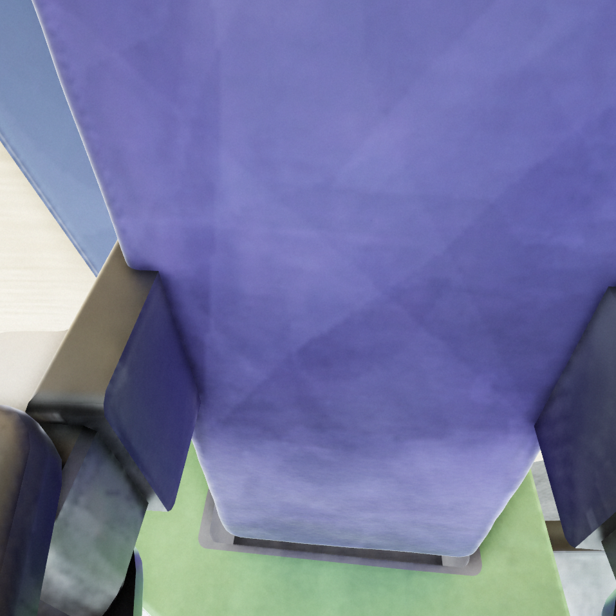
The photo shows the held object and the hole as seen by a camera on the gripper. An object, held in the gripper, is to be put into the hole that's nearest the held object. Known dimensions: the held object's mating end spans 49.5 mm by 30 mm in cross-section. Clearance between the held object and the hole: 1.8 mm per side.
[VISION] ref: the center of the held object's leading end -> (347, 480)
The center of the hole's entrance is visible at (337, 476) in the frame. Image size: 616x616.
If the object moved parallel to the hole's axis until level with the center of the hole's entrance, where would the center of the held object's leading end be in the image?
(347, 484)

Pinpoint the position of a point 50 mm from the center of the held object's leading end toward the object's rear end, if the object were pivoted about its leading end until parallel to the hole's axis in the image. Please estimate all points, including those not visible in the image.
(356, 315)

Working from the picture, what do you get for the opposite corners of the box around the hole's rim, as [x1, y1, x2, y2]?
[205, 407, 471, 568]

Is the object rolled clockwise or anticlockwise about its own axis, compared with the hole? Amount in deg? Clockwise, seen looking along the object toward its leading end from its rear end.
anticlockwise, 0.3°

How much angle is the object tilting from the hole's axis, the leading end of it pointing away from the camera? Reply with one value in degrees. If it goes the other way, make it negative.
0.1

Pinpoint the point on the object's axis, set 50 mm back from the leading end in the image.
(360, 316)

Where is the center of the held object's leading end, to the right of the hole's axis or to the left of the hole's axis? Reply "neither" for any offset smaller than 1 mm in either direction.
right

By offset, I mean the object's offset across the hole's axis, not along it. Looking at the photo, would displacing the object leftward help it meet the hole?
Yes

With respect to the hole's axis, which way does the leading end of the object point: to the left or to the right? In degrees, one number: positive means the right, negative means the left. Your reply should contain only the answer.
-0.6

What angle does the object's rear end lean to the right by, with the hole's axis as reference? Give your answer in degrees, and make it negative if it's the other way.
0.6

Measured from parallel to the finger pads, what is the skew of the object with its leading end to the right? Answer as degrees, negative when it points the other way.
-0.2

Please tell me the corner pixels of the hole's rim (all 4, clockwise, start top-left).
(237, 407), (449, 420), (471, 568), (205, 543)

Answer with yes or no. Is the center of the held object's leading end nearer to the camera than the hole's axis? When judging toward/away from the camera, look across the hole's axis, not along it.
yes

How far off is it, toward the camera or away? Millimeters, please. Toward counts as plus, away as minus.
+1.7 mm
